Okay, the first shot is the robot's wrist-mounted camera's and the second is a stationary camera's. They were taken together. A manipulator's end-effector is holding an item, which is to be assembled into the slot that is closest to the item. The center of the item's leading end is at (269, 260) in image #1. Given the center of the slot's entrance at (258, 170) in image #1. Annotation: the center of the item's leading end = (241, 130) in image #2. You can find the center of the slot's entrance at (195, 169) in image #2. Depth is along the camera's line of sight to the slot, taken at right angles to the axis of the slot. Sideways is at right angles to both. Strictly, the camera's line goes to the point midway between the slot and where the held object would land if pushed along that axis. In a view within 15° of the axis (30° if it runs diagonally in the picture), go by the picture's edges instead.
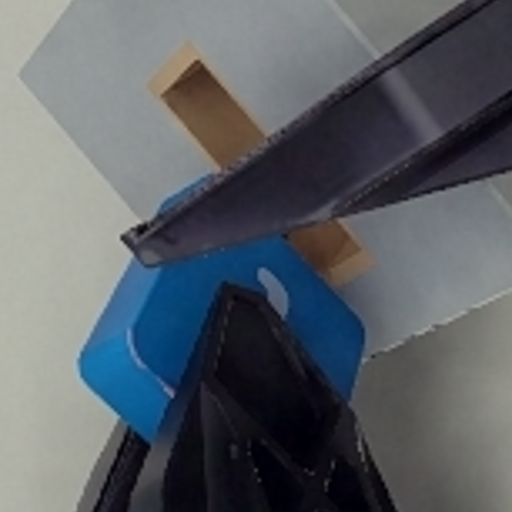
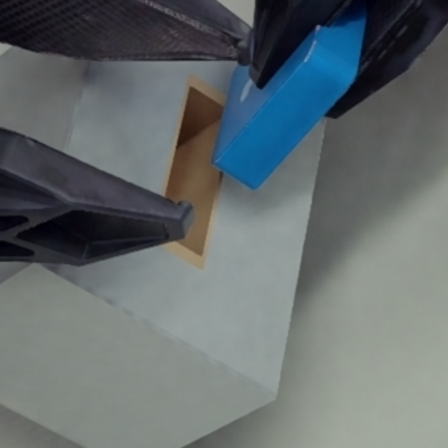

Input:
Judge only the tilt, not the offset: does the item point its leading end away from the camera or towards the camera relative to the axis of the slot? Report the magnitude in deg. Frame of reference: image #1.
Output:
away, 4.6 deg

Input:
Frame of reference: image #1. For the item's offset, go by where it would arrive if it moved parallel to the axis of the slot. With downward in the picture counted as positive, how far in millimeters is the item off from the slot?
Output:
+9.6 mm

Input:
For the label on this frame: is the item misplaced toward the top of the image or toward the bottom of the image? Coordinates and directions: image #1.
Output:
Bottom

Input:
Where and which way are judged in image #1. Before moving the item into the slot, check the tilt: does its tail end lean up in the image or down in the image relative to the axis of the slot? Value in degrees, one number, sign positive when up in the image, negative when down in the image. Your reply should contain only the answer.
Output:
-15.2

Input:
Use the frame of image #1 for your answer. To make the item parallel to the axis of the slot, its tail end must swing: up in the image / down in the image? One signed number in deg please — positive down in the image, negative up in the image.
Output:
-15.2

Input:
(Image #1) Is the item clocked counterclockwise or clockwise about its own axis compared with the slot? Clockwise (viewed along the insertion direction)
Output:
clockwise

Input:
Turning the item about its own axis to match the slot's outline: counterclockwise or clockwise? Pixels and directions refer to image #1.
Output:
counterclockwise
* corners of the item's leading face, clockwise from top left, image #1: (168, 193), (216, 164), (369, 326), (317, 346)
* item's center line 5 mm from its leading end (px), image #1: (259, 285)
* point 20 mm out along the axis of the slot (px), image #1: (172, 248)
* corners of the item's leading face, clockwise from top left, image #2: (232, 69), (273, 95), (251, 195), (208, 168)
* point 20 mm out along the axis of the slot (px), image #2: (265, 124)
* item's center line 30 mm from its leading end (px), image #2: (337, 21)
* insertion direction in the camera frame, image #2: [-0.63, 0.38, 0.68]
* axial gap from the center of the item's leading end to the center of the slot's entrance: 3.9 mm
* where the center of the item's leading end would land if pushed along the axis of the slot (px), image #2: (228, 139)
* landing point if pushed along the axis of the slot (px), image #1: (284, 245)
